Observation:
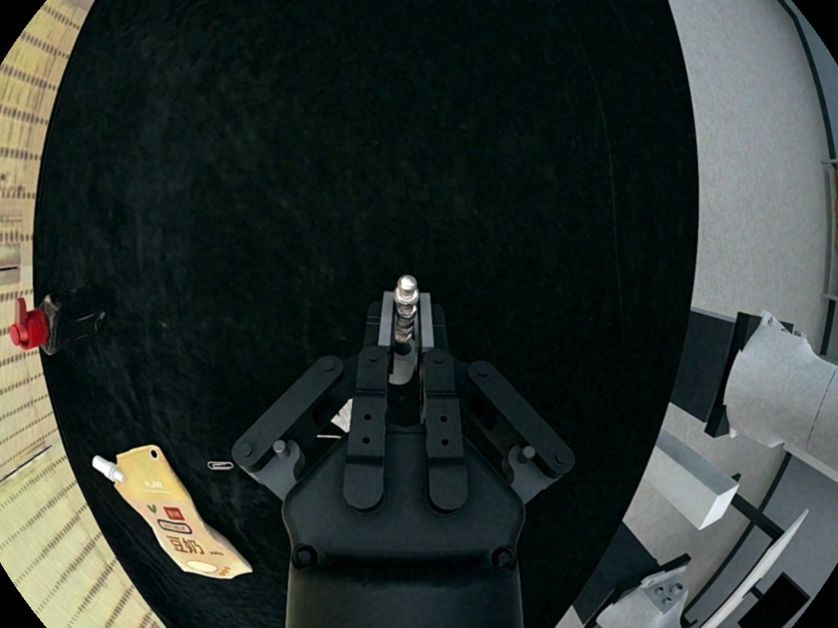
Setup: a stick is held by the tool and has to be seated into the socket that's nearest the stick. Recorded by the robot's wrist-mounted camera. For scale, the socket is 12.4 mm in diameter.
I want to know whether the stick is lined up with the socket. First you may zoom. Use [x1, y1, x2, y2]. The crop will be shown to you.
[340, 250, 460, 370]
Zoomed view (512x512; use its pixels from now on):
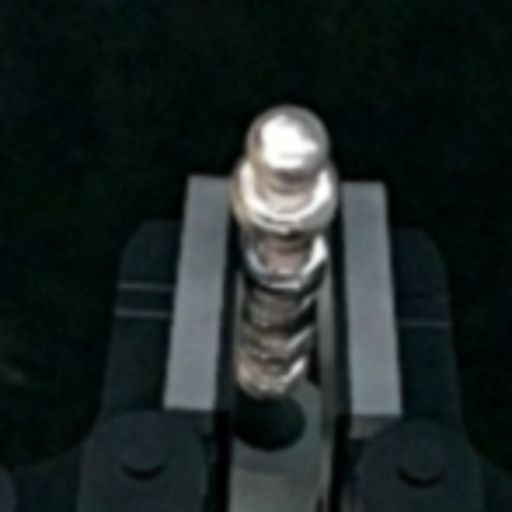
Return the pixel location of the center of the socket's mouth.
(266, 418)
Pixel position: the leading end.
(270, 365)
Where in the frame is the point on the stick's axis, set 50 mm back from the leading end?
(279, 245)
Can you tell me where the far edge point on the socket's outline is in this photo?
(272, 388)
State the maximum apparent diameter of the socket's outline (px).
80 px
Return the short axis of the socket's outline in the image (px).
62 px
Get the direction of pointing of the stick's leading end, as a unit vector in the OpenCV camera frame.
[-0.07, 0.35, 0.94]
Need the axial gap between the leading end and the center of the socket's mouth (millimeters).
6.2 mm
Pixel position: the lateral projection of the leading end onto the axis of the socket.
(271, 393)
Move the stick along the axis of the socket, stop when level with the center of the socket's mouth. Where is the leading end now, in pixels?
(265, 391)
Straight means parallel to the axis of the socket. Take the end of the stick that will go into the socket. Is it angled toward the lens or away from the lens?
Away from the lens
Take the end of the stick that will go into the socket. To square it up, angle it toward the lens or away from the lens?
Toward the lens
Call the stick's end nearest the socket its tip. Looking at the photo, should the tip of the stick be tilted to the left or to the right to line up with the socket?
To the left.
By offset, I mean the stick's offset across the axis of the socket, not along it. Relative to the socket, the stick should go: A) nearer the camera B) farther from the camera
A
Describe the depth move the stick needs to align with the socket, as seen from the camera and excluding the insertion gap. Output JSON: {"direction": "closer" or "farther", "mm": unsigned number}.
{"direction": "closer", "mm": 5.3}
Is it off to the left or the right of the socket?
left
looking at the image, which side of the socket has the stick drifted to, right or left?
left
